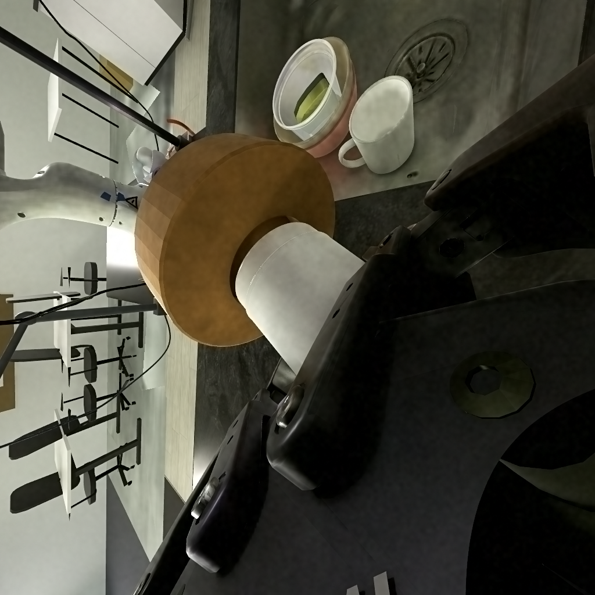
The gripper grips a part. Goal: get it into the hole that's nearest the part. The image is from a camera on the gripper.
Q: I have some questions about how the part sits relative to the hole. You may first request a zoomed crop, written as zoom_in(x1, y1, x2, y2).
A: zoom_in(170, 150, 390, 370)
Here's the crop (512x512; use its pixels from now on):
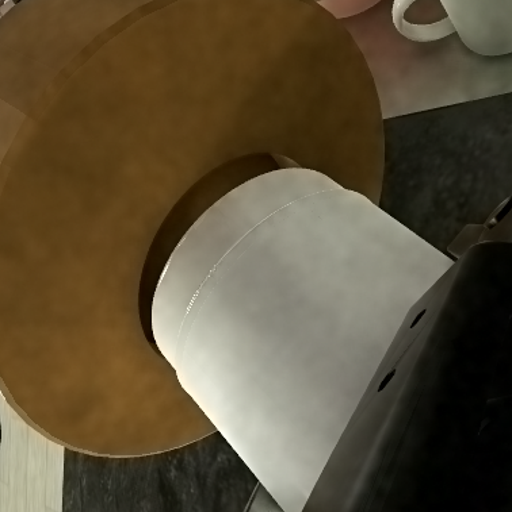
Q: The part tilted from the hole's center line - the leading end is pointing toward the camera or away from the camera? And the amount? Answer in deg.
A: toward, 4°
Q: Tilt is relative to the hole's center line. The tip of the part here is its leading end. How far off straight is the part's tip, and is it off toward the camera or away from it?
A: 4°, toward the camera
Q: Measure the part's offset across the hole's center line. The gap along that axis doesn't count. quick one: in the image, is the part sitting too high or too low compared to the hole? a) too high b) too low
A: a
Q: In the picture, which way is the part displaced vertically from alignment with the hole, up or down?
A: Up
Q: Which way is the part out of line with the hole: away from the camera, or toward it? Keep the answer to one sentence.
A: It is out of line toward the camera.
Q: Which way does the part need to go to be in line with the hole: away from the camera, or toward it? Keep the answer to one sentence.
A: It needs to go away from the camera.
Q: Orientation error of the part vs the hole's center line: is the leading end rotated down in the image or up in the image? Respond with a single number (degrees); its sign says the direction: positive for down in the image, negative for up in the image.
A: -8
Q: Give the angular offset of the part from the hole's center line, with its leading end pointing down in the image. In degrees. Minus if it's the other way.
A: -8
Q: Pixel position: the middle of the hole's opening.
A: [243, 272]
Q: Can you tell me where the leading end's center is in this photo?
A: [253, 275]
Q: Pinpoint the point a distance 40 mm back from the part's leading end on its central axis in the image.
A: [350, 366]
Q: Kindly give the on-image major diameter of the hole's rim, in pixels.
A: 237 px
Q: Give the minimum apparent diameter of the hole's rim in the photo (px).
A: 155 px
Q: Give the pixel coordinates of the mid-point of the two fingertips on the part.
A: [384, 378]
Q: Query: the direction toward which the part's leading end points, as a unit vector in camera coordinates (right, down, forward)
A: [-0.65, -0.64, 0.40]
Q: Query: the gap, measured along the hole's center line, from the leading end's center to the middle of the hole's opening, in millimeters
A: 7 mm
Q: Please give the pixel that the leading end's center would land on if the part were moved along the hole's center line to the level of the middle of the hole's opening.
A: [238, 265]
